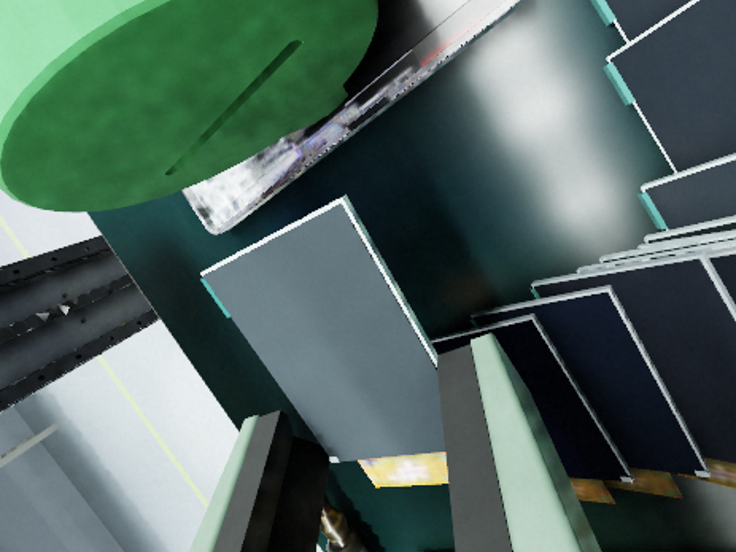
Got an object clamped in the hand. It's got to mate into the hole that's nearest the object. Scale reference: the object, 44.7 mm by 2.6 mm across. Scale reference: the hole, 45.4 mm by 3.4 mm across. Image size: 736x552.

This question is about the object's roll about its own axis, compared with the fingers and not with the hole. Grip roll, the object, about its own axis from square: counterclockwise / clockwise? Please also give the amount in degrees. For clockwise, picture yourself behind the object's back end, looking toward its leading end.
8° counterclockwise
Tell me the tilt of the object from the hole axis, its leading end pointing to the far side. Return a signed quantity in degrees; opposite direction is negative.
-6
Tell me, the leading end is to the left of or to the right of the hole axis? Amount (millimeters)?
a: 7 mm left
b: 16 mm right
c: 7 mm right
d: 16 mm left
a
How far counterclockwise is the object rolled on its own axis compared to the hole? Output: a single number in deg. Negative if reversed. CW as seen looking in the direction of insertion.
-1
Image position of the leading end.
[259, 240]
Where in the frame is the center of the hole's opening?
[222, 118]
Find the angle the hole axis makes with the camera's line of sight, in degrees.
70
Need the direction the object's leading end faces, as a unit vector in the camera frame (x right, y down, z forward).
[-0.50, -0.84, -0.21]
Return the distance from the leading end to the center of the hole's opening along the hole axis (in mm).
24
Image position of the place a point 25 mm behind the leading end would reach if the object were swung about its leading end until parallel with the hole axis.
[323, 339]
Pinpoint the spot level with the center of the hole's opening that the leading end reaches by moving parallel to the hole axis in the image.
[193, 137]
